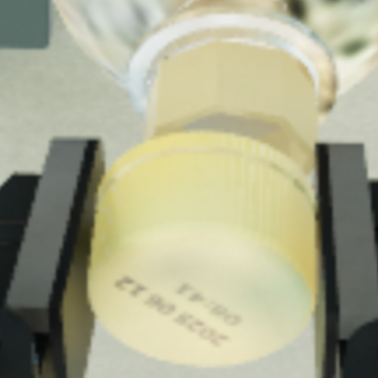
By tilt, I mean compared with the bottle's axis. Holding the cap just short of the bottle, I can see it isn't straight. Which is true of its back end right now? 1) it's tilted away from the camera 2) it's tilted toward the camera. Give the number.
2
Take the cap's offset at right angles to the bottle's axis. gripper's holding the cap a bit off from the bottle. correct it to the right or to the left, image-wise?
to the right
